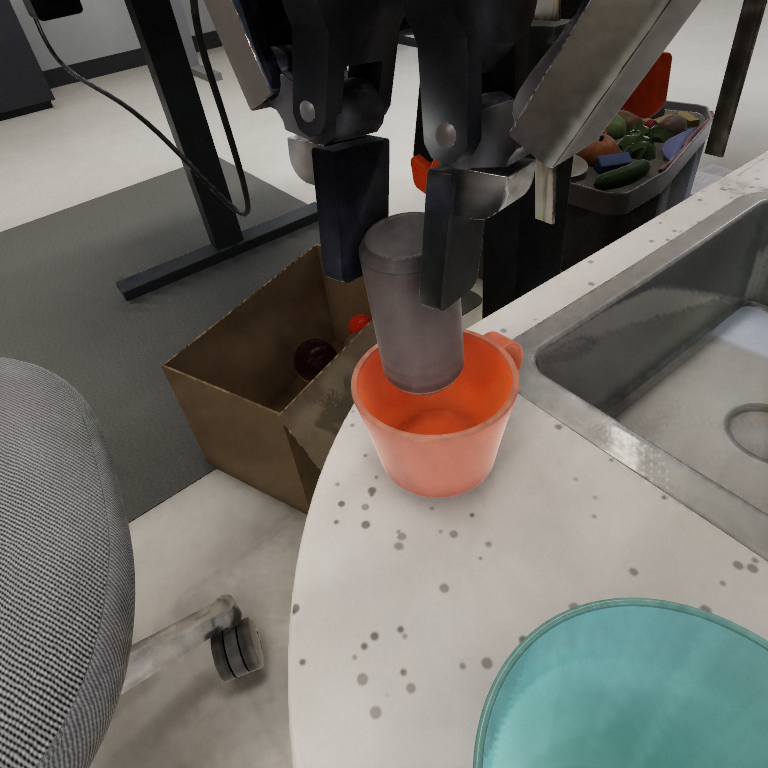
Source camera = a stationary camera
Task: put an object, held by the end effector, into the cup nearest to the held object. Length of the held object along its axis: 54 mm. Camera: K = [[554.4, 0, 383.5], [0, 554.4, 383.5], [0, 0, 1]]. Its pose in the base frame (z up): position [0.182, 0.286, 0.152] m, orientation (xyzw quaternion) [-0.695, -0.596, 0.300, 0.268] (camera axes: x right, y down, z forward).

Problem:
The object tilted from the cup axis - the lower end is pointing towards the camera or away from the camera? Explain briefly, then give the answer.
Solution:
Lower end at (424, 370)
50 mm back along its center line: (407, 246)
If it were straight, that would be at (415, 238)
The difference has a component of 6.3 px towards the camera
At about 1.75 px/mm, that's 6.3 / 1.75 = 3.6 mm
Its upper end leans asin(3.6 / 50) = 4° that way, so its lower end points away from the camera
Answer: Away
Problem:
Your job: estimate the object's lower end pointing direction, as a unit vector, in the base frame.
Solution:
[-0.07, 0.06, -1.00]
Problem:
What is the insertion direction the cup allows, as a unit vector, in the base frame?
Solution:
[0.00, 0.00, -1.00]
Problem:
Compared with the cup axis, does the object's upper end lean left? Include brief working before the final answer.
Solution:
Lower end at (424, 370)
50 mm back along its center line: (407, 246)
If it were straight, that would be at (415, 238)
The difference has a component of 8.2 px left
At about 3.55 px/mm, that's 8.2 / 3.55 = 2.3 mm
Its upper end leans asin(2.3 / 50) = 3° that way, so its lower end points right
Answer: Yes
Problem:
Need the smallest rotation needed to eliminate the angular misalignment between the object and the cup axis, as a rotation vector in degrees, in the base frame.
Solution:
[-3, -4, 0]
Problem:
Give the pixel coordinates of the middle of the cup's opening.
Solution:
(433, 376)
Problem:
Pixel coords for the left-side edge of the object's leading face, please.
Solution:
(388, 373)
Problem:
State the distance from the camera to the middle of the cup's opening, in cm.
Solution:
19.4 cm
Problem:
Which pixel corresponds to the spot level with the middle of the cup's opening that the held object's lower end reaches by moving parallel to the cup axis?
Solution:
(424, 375)
